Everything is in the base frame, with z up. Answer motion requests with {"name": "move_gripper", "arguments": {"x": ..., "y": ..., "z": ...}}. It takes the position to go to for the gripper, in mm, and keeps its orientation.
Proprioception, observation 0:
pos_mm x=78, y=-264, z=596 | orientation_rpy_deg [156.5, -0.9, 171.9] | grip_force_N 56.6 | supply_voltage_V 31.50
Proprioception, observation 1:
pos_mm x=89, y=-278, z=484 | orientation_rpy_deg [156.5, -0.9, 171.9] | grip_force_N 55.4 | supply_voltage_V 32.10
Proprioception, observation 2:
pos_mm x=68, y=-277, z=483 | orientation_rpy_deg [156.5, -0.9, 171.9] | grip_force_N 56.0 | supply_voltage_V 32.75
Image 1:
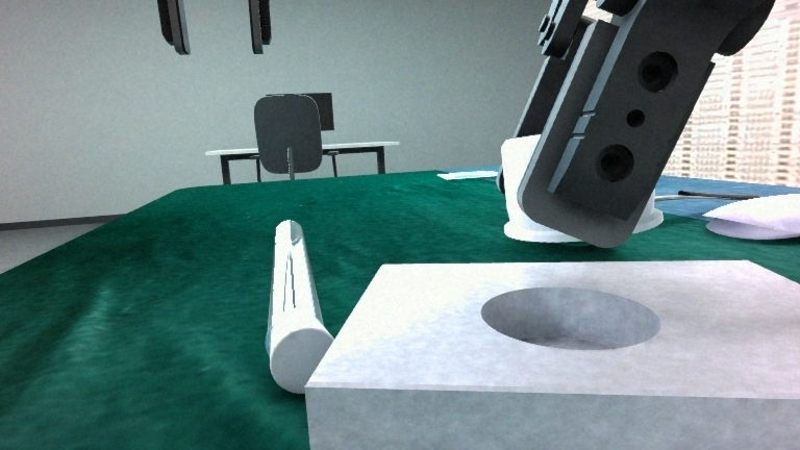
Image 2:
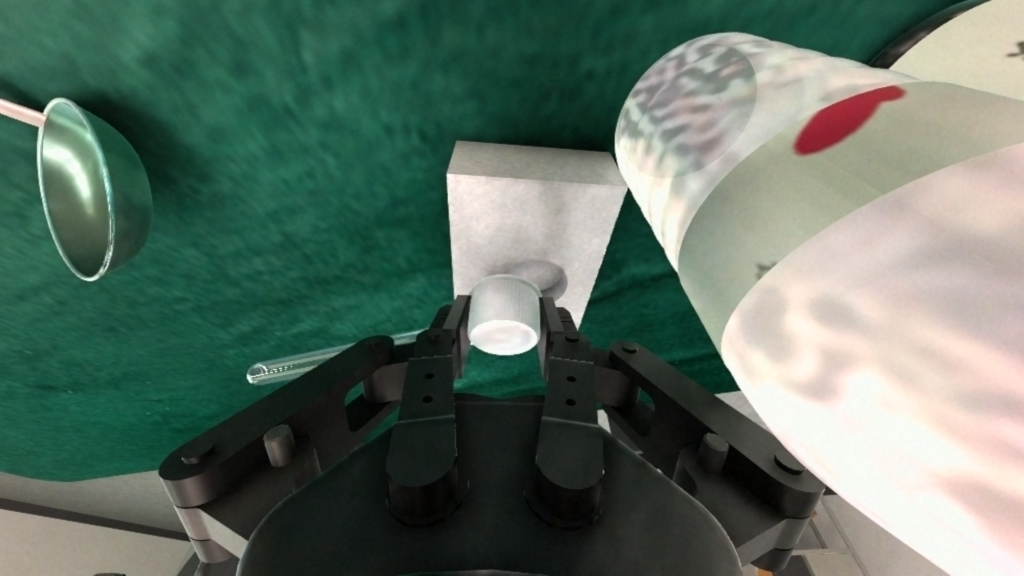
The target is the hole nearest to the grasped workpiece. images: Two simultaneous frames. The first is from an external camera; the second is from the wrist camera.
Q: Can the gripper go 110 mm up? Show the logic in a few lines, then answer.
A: Now at x=68, y=-277, z=483
Move by x=0, y=0, z=110
x: 68 + 0 = 68
y: -277 + 0 = -277
z: 483 + 110 = 593
So: {"name": "move_gripper", "arguments": {"x": 68, "y": -277, "z": 593}}
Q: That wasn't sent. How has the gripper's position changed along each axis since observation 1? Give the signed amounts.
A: x=-21, y=1, z=-1
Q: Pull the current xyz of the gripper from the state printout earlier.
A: x=68, y=-277, z=483
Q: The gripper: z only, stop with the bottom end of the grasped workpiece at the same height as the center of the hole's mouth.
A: {"name": "move_gripper", "arguments": {"x": 68, "y": -277, "z": 467}}
